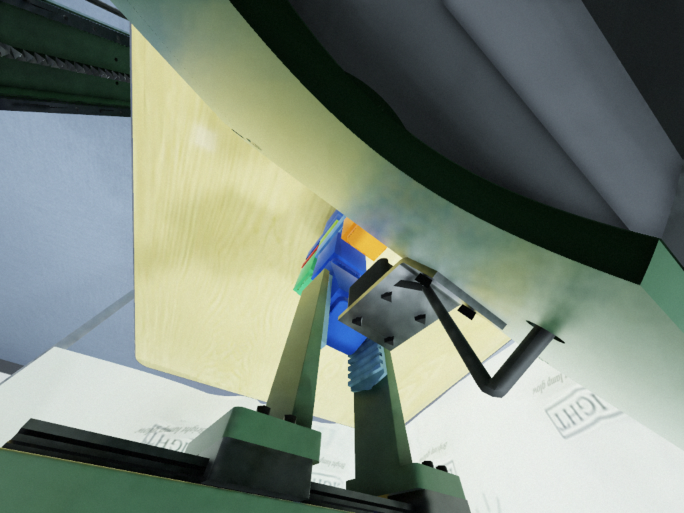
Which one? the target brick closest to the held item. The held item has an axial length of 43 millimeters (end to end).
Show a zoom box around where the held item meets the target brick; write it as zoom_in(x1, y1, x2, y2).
zoom_in(280, 220, 420, 360)
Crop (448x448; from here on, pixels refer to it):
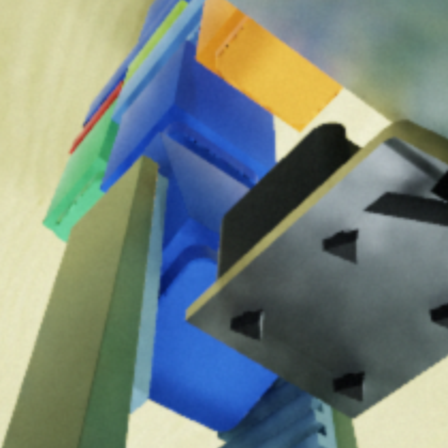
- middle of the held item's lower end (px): (174, 224)
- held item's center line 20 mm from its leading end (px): (189, 274)
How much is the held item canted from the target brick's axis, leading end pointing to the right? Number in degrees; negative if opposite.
-12
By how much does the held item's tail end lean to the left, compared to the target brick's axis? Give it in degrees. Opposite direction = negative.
-12
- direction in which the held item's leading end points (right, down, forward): [-0.18, -0.34, 0.92]
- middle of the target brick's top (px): (185, 193)
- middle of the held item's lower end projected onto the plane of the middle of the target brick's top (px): (181, 179)
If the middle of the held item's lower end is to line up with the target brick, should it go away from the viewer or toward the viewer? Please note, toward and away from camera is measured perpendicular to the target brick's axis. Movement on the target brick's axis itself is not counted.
away
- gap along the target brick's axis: 17.4 mm
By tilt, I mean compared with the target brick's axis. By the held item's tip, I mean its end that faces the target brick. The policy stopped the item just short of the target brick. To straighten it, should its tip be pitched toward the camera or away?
Its tip should be pitched toward the camera.
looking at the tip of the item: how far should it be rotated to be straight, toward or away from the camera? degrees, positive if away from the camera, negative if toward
-11°
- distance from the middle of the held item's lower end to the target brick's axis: 4.2 mm
